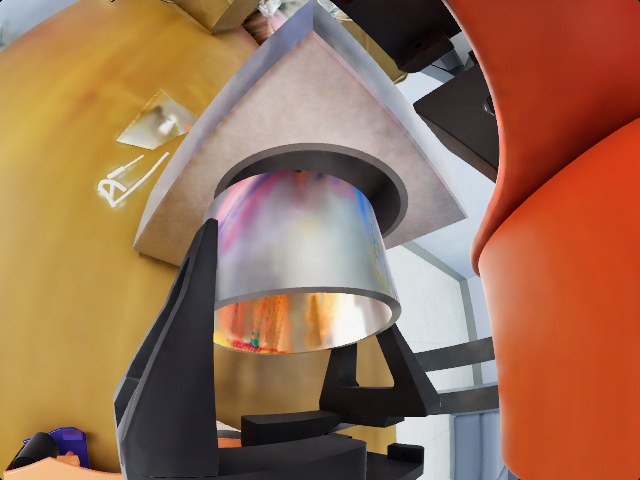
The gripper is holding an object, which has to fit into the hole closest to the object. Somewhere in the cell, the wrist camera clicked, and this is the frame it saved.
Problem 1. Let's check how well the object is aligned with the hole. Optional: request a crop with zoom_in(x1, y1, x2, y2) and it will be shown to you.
zoom_in(130, 80, 470, 420)
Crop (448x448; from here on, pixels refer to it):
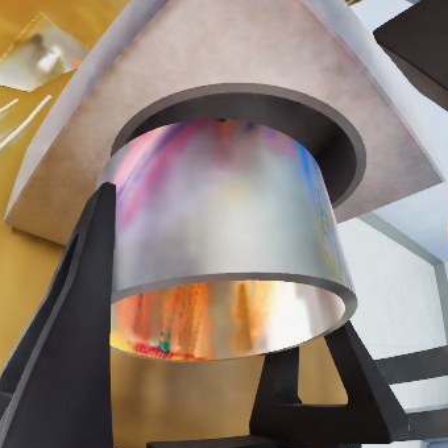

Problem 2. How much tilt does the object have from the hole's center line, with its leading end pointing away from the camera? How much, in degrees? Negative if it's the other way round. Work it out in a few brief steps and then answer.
Leading end at [210, 207]
30 mm back along its center line: [215, 282]
If it were straight, that would be at [208, 286]
The difference has a component of 3.3 px nearer to the camera
At about 0.89 px/mm, that's 3.3 / 0.89 = 3.7 mm
Its back end leans asin(3.7 / 30) = 7° that way, so its leading end points further from the camera
So: 7

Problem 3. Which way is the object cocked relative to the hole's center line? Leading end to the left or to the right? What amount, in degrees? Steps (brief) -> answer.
Leading end at [210, 207]
30 mm back along its center line: [215, 282]
If it were straight, that would be at [208, 286]
The difference has a component of 8.0 px to the right
At about 3.05 px/mm, that's 8.0 / 3.05 = 2.6 mm
Its back end leans asin(2.6 / 30) = 5° that way, so its leading end points to the left
So: left, 5°

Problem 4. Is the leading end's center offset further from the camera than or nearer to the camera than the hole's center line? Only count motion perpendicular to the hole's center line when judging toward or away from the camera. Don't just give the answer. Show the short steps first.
Leading end at [210, 207], hole at [238, 180]
Gap along the axis ≈ 7.2 mm
Pushed straight in, it lands at [210, 191]
Its miss has a component of 11.5 px further from the camera
Scale that way ≈ 1.47 px/mm
Offset = 11.5 / 1.47 = 7.8 mm
So: further
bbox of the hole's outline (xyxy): [120, 92, 356, 230]
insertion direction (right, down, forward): [-0.02, -0.88, 0.48]
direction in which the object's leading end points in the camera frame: [-0.12, -0.81, 0.57]
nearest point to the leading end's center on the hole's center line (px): [238, 197]
